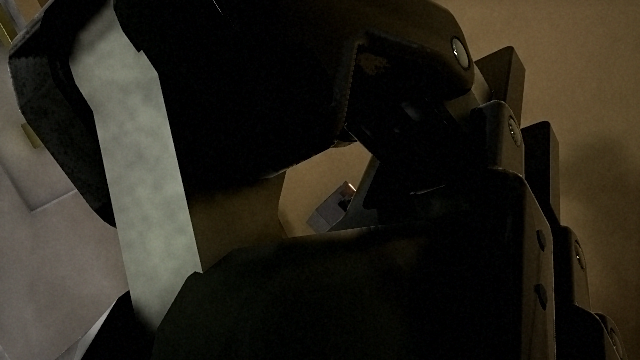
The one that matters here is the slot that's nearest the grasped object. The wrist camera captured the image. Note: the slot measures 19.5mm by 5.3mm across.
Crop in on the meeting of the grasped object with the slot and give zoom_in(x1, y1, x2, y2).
zoom_in(310, 150, 410, 250)
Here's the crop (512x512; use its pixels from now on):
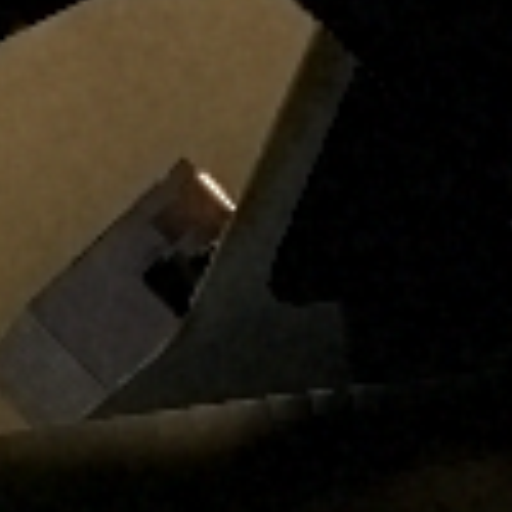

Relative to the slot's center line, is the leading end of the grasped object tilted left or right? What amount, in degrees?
Can't tell exactly from this view: probably between 22.0 degrees left and 13.0 degrees right. I'd look again from closer, or from another side.

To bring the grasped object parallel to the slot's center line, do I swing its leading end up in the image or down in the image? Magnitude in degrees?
Hard to tell from this view: probably between 18.0 degrees up and 16.0 degrees down. A closer look or another angle would help.

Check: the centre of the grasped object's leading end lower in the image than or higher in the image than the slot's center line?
Higher

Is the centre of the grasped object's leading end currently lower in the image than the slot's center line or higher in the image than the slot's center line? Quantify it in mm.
5 mm higher

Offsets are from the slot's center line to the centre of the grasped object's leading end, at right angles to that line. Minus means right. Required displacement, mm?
-2 mm

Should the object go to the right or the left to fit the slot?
It should go to the right.

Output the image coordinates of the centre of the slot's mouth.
(221, 326)

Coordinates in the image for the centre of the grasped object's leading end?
(202, 271)

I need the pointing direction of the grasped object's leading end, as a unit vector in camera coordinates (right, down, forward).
[-0.12, 0.18, 0.98]

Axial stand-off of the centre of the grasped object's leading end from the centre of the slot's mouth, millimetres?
Unclear when looking along the axis: about 0 to 10 mm. A look from the side would settle it.

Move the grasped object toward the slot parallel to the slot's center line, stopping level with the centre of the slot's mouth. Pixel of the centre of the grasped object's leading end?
(199, 274)

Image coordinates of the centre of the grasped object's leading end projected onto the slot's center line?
(224, 324)
